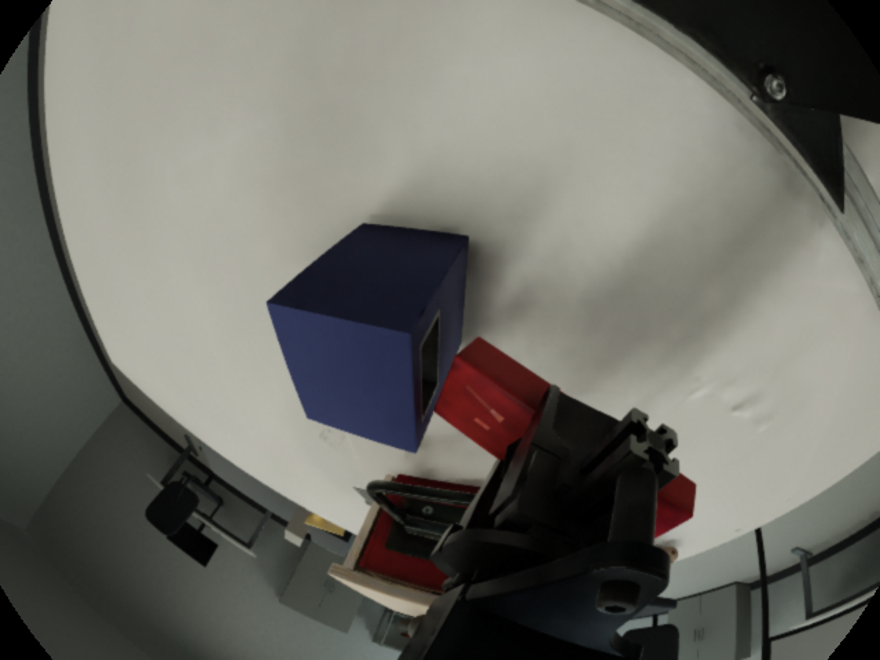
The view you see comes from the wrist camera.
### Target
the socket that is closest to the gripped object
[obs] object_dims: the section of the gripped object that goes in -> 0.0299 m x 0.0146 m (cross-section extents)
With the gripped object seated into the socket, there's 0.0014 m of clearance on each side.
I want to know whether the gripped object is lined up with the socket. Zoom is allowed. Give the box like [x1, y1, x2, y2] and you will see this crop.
[380, 270, 590, 480]
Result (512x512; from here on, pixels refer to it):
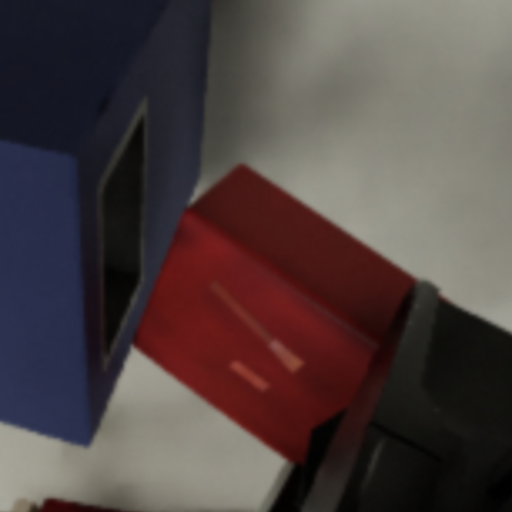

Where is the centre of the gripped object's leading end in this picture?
(180, 254)

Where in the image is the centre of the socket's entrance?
(124, 241)

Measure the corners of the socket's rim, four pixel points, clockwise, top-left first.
(144, 110), (140, 278), (105, 361), (101, 192)

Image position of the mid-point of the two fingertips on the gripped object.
(426, 405)

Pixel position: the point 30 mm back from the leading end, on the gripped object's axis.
(356, 381)

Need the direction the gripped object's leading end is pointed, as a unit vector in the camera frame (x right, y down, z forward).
[-0.78, -0.55, 0.31]

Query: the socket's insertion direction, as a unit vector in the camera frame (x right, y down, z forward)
[-0.96, -0.20, 0.22]

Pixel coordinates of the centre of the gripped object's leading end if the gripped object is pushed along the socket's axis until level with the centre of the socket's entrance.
(128, 242)

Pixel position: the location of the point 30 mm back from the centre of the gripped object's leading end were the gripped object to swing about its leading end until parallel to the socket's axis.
(392, 300)

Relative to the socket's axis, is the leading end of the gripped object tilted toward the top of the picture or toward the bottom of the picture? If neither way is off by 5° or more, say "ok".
up

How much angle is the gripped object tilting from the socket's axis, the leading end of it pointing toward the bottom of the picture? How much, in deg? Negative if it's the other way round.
-23

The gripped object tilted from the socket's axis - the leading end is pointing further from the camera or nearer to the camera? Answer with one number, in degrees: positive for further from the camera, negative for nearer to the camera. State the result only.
4

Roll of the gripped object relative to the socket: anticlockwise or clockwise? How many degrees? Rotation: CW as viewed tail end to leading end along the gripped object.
clockwise, 5°

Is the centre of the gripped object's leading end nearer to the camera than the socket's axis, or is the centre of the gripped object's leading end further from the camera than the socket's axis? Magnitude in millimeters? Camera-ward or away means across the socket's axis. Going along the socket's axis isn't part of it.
further, 3 mm
